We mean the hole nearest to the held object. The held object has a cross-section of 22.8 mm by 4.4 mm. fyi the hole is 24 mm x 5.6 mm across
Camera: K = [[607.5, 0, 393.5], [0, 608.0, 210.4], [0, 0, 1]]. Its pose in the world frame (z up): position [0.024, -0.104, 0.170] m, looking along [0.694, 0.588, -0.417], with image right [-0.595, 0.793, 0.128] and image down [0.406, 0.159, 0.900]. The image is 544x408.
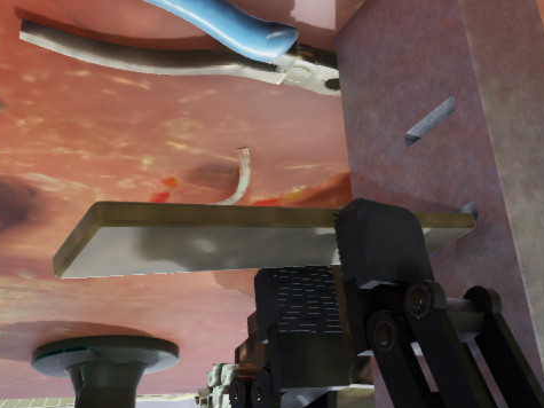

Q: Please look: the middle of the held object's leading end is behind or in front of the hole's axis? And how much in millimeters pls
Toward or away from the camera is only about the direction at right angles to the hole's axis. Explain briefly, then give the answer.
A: Leading end at (446, 237), hole at (447, 225)
Gap along the axis ≈ 3.2 mm
Pushed straight in, it lands at (454, 238)
Its miss has a component of 9.0 px toward the viewer
Scale that way ≈ 2.37 px/mm
Offset = 9.0 / 2.37 = 3.8 mm
So: 3.8 mm in front
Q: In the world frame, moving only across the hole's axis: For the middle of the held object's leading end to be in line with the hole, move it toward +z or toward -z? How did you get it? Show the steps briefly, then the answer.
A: Move toward the bottom of the picture ≈ -3.3 mm, along [0.50, 0.00, 0.87]
Move away from the viewer ≈ 3.8 mm, along [0.87, 0.00, -0.50]
z: -3.3 × 0.87 + 3.8 × -0.5 = -4.8 mm
So: -z
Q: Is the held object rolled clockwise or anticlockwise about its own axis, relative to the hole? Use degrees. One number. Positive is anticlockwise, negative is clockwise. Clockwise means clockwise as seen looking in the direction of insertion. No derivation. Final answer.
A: 3
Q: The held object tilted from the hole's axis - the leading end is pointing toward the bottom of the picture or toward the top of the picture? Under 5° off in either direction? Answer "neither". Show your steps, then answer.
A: Leading end at (446, 237)
50 mm back along its center line: (299, 239)
If it were straight, that would be at (283, 208)
The difference has a component of 26.6 px toward the bottom of the picture
At about 4.49 px/mm, that's 26.6 / 4.49 = 5.9 mm
Its rear end leans asin(5.9 / 50) = 7° that way, so its leading end points toward the top of the picture
So: Up
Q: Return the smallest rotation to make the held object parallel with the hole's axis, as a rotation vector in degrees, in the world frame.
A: [11, 0, 5]
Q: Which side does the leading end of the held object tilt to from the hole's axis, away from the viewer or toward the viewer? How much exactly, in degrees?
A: 10° away
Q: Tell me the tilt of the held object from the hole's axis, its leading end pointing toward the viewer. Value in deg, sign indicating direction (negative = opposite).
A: -10
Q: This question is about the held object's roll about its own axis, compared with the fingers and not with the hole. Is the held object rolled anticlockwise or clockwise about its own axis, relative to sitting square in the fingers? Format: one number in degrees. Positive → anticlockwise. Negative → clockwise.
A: 1
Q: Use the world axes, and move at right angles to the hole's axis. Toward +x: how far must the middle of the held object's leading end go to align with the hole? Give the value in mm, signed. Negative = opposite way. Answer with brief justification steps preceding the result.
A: Move toward the bottom of the picture ≈ -3.3 mm, along [0.50, 0.00, 0.87]
Move away from the viewer ≈ 3.8 mm, along [0.87, 0.00, -0.50]
x: -3.3 × 0.5 + 3.8 × 0.87 = 1.7 mm
So: 1.7
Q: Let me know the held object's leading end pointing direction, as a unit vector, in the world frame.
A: [0.09, 0.98, -0.19]
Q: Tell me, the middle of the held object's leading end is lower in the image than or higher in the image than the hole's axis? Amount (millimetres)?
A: 3.3 mm lower
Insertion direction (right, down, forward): [0.79, 0.16, 0.59]
